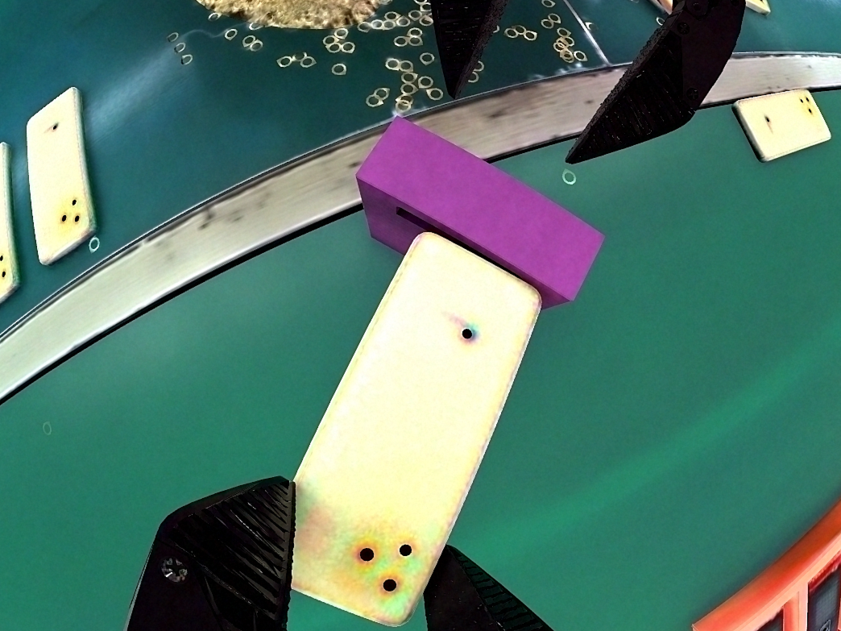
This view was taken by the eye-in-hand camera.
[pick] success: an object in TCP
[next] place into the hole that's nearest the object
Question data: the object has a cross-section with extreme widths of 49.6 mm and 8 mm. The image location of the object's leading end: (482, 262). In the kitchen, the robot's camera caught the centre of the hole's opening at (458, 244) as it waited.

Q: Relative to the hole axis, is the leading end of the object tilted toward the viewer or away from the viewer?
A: away
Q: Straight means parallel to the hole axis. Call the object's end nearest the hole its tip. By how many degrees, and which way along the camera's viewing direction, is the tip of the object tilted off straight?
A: 15° away from the camera
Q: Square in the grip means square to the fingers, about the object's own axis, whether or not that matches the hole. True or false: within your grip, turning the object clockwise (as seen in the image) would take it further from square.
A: False
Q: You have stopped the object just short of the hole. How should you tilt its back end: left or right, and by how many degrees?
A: Left, 4°
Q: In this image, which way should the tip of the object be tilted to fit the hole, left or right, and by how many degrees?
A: Right, 4 degrees
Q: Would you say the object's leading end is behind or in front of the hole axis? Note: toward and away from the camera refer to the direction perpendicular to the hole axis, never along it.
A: in front
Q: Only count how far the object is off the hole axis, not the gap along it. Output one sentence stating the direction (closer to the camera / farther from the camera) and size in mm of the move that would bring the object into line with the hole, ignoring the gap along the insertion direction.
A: Move it 4 mm farther from the camera.
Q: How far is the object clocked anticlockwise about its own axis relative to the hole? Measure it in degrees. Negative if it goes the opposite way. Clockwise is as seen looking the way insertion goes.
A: -3
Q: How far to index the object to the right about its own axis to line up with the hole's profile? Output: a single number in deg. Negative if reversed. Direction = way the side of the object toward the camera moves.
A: -3
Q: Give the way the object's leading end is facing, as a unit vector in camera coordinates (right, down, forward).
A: [0.40, -0.87, 0.28]
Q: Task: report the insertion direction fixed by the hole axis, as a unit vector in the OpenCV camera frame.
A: [0.49, -0.87, 0.04]
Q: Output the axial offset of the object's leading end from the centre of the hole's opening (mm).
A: 3 mm
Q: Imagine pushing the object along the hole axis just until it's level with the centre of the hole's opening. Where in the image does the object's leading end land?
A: (486, 256)
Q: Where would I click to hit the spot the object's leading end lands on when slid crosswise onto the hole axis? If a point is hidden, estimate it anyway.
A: (454, 250)
